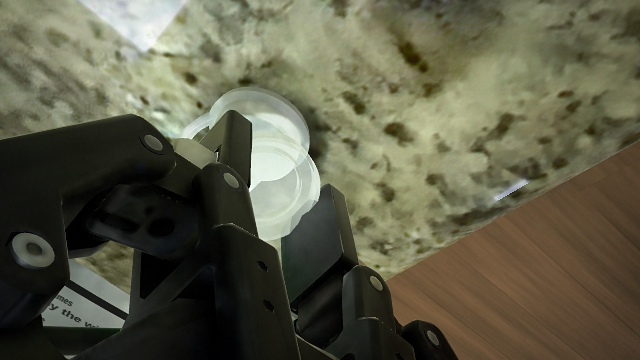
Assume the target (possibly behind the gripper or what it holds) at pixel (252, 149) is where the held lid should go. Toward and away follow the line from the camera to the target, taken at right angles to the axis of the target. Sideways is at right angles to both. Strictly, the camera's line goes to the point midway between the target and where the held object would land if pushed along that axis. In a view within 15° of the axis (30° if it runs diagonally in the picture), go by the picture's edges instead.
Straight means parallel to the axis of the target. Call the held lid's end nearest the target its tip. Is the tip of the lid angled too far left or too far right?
Too far left
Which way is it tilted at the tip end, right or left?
left
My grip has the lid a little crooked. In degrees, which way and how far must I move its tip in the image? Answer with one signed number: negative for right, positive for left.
-13.1°
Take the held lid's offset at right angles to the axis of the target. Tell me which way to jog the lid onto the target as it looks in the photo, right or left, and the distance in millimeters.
Left, 5.9 millimeters
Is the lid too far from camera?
Yes
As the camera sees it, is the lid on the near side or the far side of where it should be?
the far side
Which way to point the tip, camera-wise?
Toward the camera.
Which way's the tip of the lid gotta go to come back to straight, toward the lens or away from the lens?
Toward
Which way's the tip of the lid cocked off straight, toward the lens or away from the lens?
Away
